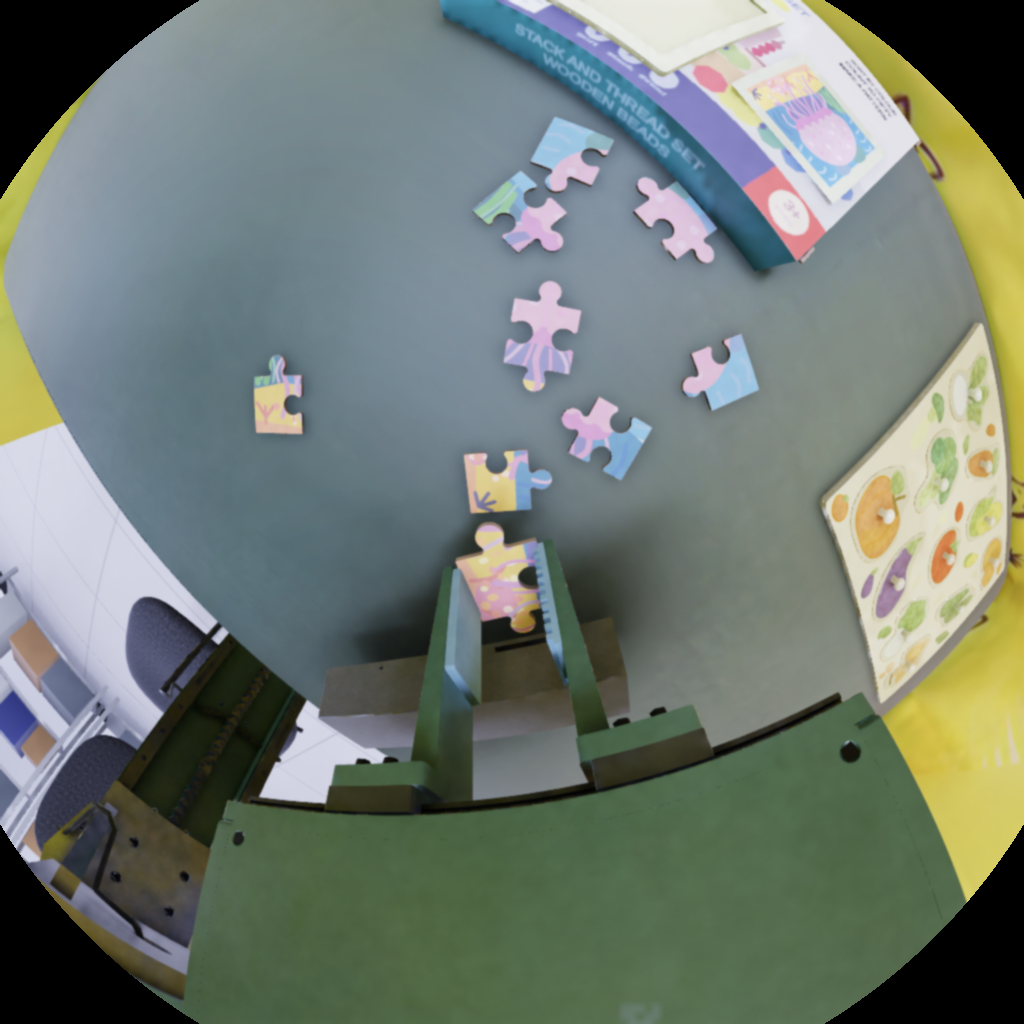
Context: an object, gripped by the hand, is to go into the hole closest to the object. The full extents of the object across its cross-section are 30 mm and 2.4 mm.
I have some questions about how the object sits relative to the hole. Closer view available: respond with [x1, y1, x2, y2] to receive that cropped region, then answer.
[400, 500, 630, 730]
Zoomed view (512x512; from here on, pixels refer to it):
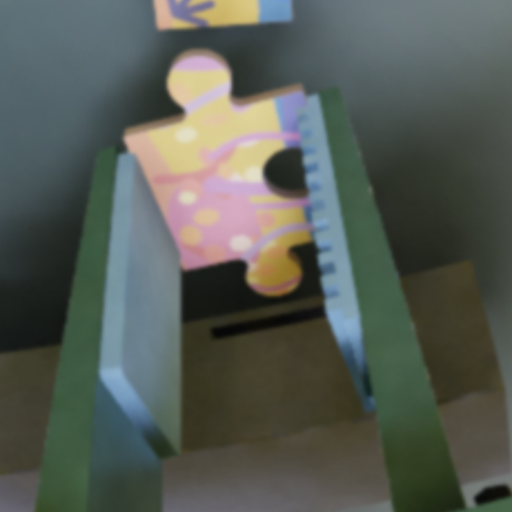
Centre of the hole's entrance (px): (280, 320)
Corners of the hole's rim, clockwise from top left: (209, 328), (351, 299), (352, 311), (210, 340)
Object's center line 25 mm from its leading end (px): (240, 186)
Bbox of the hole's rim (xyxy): [209, 299, 352, 340]
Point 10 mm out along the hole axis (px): (268, 295)
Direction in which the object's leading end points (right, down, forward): [0.29, 0.86, 0.43]
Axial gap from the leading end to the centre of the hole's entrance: 23.4 mm
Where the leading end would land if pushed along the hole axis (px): (308, 351)
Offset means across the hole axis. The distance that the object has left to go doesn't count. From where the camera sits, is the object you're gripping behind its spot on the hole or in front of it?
In front
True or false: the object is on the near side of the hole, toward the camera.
True
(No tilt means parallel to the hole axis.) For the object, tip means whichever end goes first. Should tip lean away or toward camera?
away
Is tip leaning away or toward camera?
toward
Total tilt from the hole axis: 13 deg
